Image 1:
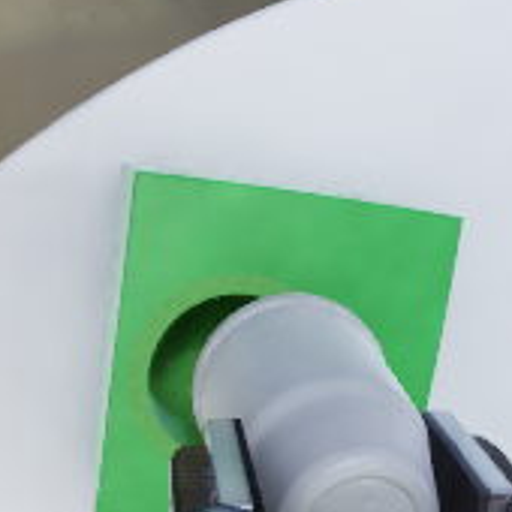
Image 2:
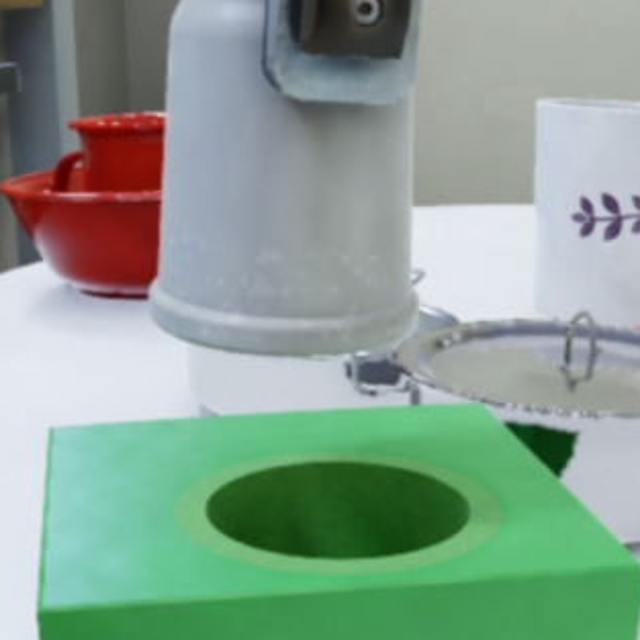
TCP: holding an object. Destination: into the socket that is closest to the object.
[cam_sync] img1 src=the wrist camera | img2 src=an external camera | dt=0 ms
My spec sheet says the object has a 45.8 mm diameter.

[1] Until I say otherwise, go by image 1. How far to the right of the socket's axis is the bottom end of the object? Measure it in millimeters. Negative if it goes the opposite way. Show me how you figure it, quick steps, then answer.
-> Leading end at [289, 387], socket at [234, 379]
Gap along the axis ≈ 33.3 mm
Pushed straight in, it lands at [258, 351]
Its miss has a component of 22.7 px to the right
Scale that way ≈ 3.63 px/mm
Offset = 22.7 / 3.63 = 6.3 mm
Answer: 6.3

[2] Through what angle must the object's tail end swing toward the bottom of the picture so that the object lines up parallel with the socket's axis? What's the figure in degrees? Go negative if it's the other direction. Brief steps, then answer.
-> Leading end at [289, 387]
50 mm back along its center line: [334, 476]
If it were straight, that would be at [356, 469]
The difference has a component of 6.9 px toward the bottom of the picture
At about 5.1 px/mm, that's 6.9 / 5.1 = 1.4 mm
Its tail end leans asin(1.4 / 50) = 2° that way, so its leading end points toward the top of the picture
Answer: -2

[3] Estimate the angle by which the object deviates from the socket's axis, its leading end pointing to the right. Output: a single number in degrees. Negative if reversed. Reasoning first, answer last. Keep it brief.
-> Leading end at [289, 387]
50 mm back along its center line: [334, 476]
If it were straight, that would be at [356, 469]
The difference has a component of 21.7 px to the left
At about 5.18 px/mm, that's 21.7 / 5.18 = 4.2 mm
Its tail end leans asin(4.2 / 50) = 5° that way, so its leading end points to the right
Answer: 5

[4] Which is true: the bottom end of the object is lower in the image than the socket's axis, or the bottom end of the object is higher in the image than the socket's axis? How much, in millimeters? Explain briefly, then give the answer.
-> Leading end at [289, 387], socket at [234, 379]
Gap along the axis ≈ 33.3 mm
Pushed straight in, it lands at [258, 351]
Its miss has a component of 27.8 px toward the top of the picture
Scale that way ≈ 3.58 px/mm
Offset = 27.8 / 3.58 = 7.8 mm
Answer: higher, 7.8 mm

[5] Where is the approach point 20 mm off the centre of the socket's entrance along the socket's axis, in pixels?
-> [249, 402]

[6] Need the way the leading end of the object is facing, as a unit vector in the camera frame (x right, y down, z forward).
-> [0.01, -0.33, 0.95]

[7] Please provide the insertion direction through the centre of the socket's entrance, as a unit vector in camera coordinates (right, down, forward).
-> [-0.07, -0.30, 0.95]

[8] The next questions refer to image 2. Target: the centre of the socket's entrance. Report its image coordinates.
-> [338, 505]

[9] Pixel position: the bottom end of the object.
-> [283, 316]

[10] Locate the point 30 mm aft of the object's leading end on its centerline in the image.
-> [288, 144]

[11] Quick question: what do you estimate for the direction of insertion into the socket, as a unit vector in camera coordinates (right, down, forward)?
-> [0.04, 0.90, 0.44]

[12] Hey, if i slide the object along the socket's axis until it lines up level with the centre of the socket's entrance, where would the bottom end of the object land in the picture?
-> [286, 498]

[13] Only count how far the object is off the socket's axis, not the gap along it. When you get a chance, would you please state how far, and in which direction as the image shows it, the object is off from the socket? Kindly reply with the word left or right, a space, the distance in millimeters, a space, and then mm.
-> left 9.2 mm

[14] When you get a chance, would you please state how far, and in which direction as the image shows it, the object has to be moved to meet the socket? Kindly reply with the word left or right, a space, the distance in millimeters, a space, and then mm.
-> right 9.2 mm
